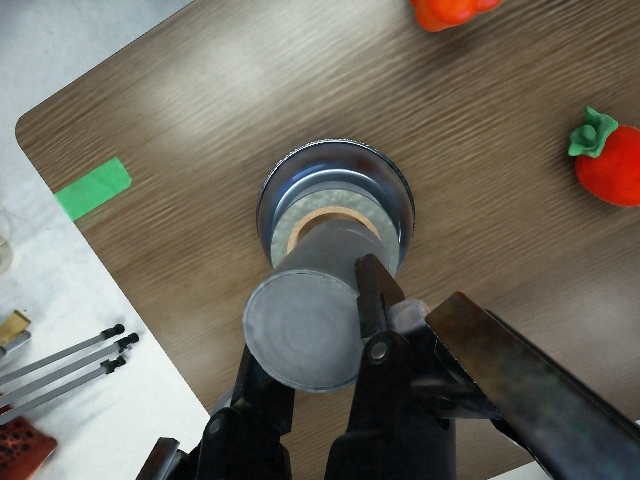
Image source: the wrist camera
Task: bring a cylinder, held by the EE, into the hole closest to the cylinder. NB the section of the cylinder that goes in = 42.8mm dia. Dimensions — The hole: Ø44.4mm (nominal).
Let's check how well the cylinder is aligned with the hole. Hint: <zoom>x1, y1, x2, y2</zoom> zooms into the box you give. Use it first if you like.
<zoom>220, 150, 470, 400</zoom>
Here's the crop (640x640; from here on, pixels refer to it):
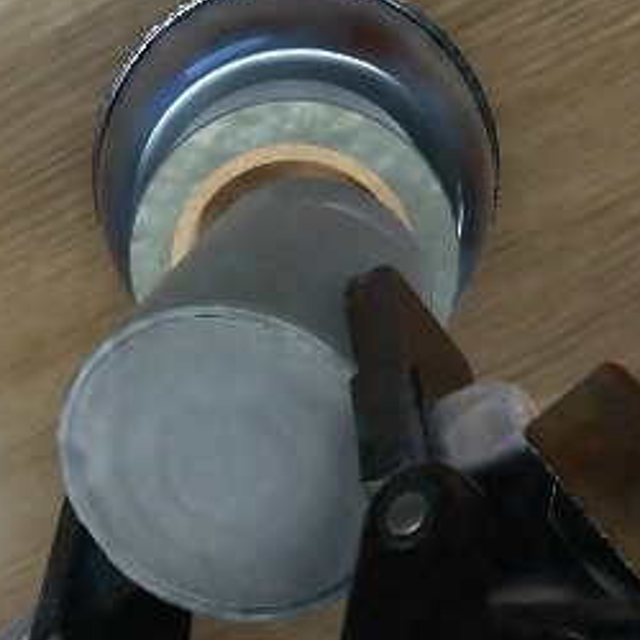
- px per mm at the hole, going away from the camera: 4.6
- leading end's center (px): (311, 292)
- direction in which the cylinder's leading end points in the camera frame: [0.22, -0.28, 0.93]

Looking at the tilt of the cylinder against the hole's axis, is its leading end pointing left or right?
right

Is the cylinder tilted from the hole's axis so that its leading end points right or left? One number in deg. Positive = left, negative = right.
-10.7

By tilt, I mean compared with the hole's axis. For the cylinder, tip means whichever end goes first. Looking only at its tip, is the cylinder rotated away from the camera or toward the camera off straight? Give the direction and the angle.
Toward the camera, 2.1°
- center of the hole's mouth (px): (293, 264)
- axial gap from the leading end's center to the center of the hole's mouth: 28.1 mm
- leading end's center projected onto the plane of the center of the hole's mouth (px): (309, 251)

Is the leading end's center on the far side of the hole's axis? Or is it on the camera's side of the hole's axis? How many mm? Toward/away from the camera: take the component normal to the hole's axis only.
camera's side, 2.8 mm

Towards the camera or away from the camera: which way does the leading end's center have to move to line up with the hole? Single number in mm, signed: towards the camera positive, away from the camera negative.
-2.8
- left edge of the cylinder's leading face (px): (197, 288)
